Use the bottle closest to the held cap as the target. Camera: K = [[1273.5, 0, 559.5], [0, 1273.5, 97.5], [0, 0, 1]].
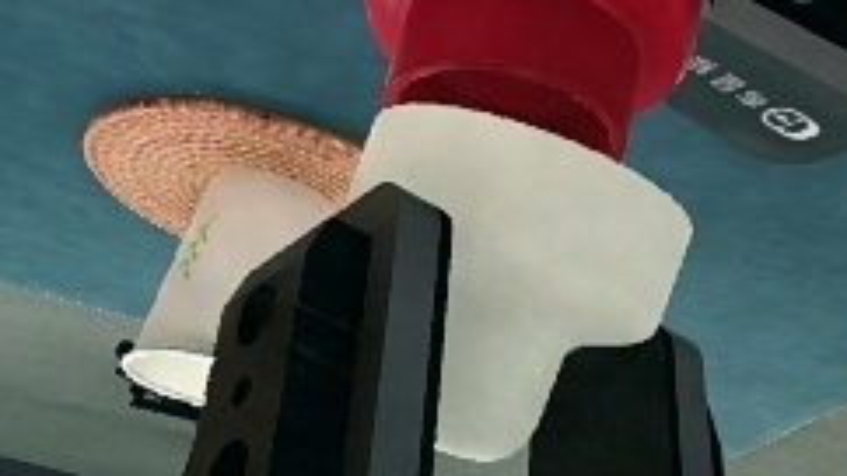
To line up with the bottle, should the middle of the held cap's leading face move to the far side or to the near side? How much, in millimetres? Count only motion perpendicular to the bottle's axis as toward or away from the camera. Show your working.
Leading end at (533, 177), bottle at (503, 130)
Gap along the axis ≈ 6.2 mm
Pushed straight on, it lands at (543, 131)
Its miss has a component of 7.2 px to the near side
Scale that way ≈ 3.97 px/mm
Offset = 7.2 / 3.97 = 1.8 mm
Final answer: Far side, 1.8 mm

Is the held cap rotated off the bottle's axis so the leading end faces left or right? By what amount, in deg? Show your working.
Leading end at (533, 177)
30 mm back along its center line: (441, 428)
If it were straight, that would be at (479, 430)
The difference has a component of 38.1 px left
At about 9.4 px/mm, that's 38.1 / 9.4 = 4.1 mm
Its tail end leans asin(4.1 / 30) = 8° that way, so its leading end points right
Final answer: Right, 8°

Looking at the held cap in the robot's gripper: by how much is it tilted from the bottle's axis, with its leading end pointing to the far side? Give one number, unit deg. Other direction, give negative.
-11

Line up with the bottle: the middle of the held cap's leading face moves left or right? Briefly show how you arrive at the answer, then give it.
Leading end at (533, 177), bottle at (503, 130)
Gap along the axis ≈ 6.2 mm
Pushed straight on, it lands at (543, 131)
Its miss has a component of 38.7 px right
Scale that way ≈ 8.4 px/mm
Offset = 38.7 / 8.4 = 4.6 mm
Final answer: Left
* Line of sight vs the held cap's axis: 75°
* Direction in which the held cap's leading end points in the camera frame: [0.33, -0.89, 0.32]
